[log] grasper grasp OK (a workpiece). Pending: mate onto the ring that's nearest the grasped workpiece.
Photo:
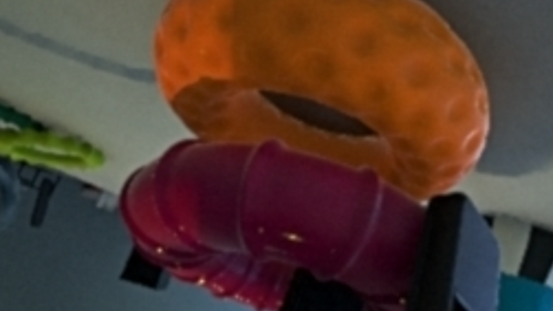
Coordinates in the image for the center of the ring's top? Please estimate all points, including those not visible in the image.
[305, 157]

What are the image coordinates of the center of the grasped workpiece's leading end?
[307, 223]

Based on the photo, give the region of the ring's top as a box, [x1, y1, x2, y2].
[168, 61, 445, 209]

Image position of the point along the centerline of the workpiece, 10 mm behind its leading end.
[298, 253]

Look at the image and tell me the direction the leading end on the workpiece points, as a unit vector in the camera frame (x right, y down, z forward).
[0.25, -0.87, 0.42]

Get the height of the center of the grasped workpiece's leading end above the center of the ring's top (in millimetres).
14.6

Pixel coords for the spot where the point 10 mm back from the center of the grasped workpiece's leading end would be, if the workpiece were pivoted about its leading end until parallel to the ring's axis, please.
[297, 254]

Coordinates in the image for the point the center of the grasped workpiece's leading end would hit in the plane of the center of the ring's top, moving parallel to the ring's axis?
[320, 180]

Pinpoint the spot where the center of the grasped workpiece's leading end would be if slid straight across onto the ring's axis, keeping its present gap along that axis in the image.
[289, 206]

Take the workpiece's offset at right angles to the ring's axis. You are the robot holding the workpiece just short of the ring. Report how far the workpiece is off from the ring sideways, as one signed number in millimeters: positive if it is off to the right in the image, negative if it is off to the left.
+6.5 mm

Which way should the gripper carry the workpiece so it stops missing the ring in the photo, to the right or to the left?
It should carry it to the left.

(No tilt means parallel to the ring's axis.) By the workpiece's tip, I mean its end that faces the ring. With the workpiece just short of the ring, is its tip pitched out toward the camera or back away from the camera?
Back away from the camera

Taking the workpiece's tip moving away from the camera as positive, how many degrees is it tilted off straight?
12°

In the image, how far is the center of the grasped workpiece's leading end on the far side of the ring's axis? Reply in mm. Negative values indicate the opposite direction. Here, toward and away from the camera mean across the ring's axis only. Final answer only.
14.2

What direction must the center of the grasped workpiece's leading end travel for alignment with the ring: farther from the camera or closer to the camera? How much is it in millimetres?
14.2 mm closer

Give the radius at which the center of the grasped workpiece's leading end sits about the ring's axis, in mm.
15.6
